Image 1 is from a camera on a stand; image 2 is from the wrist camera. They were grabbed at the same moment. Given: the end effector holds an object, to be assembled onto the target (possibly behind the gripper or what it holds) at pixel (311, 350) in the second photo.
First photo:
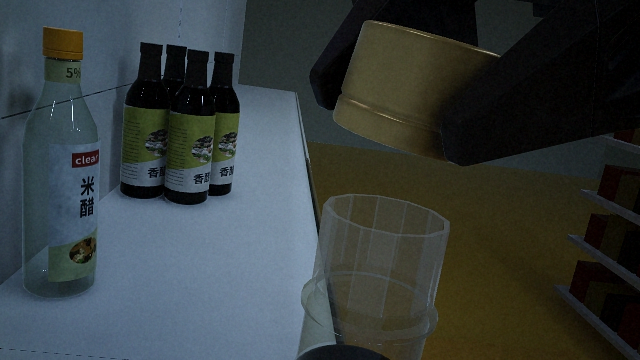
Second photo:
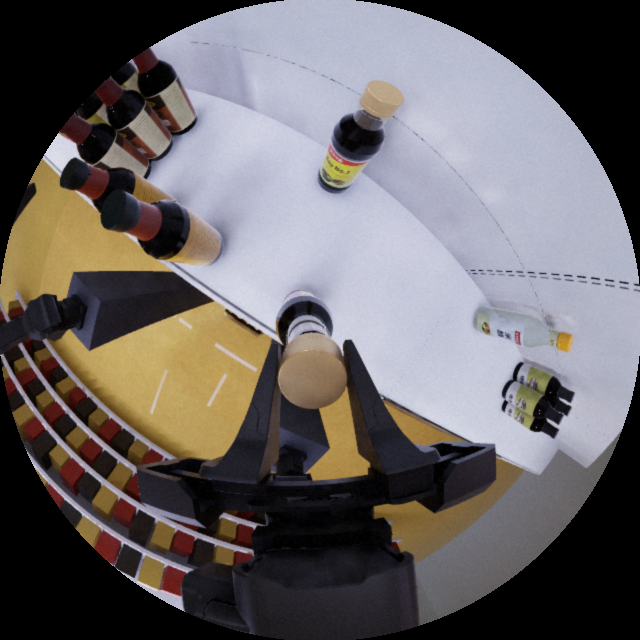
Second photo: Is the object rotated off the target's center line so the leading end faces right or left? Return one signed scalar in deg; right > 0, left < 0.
+6.4
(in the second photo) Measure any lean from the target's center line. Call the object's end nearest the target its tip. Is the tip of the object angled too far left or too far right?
Too far right
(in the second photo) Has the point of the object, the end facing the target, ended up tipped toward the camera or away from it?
Toward the camera
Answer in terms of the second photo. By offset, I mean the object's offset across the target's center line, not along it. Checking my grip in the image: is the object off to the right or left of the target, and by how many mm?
Left, 2 mm
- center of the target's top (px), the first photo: x=386, y=213
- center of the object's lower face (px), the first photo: x=406, y=140
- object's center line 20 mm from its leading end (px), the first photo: x=432, y=58
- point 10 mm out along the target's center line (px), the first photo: x=393, y=175
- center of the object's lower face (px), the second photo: x=312, y=361
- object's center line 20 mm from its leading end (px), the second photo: x=313, y=378
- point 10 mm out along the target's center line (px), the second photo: x=313, y=355
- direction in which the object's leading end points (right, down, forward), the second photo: [-0.06, -0.28, 0.96]
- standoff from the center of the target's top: 19 mm
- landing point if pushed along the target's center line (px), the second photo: x=309, y=351
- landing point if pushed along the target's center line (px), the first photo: x=391, y=215
